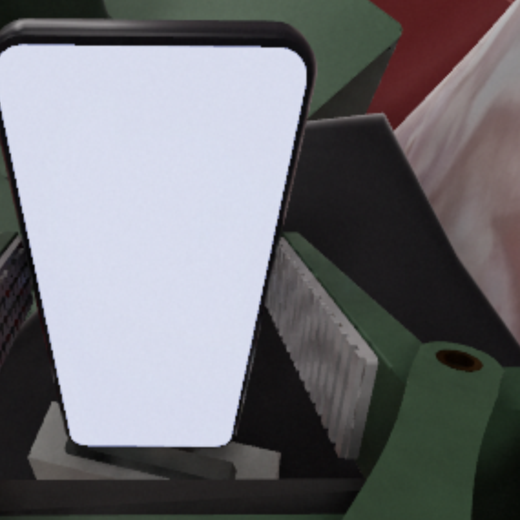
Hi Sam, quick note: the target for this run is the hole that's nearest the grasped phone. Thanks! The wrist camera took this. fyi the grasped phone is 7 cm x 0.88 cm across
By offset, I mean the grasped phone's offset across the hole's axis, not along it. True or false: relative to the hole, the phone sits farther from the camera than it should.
True
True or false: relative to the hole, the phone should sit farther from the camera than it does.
False
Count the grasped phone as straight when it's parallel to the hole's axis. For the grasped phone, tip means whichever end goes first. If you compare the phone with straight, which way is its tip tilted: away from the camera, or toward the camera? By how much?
Toward the camera, 3 degrees
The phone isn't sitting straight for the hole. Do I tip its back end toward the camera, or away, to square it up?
Toward
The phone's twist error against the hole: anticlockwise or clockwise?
The twist error is anticlockwise.
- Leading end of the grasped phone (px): (151, 440)
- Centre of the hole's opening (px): (149, 458)
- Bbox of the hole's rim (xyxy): [62, 425, 237, 494]
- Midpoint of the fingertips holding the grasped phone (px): (150, 263)
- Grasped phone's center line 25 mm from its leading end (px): (151, 407)
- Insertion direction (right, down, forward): [0.00, 0.68, 0.73]
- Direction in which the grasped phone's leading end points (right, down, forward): [-0.01, 0.72, 0.70]
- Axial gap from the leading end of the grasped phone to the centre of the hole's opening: 8.3 mm
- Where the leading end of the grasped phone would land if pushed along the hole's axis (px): (151, 449)
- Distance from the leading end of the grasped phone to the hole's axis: 4.1 mm
